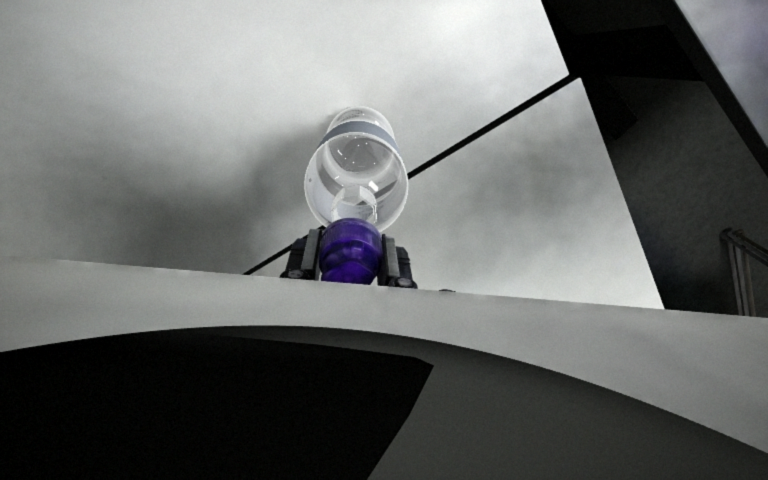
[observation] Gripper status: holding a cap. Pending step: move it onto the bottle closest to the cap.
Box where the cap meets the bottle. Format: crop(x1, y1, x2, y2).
crop(290, 160, 440, 310)
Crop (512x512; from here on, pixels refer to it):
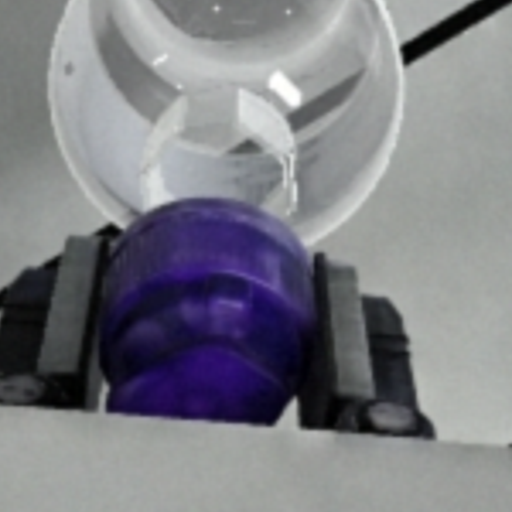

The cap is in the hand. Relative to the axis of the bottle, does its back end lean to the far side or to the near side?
far side
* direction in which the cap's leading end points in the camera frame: [-0.03, -0.60, 0.80]
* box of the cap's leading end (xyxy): [103, 194, 315, 367]
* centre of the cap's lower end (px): x=209, y=285

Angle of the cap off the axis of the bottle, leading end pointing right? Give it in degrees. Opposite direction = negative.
-1

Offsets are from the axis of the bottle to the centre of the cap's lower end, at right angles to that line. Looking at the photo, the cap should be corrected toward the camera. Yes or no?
Yes
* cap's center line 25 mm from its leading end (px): x=203, y=396
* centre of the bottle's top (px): x=216, y=195
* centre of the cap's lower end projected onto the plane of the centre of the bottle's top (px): x=215, y=220
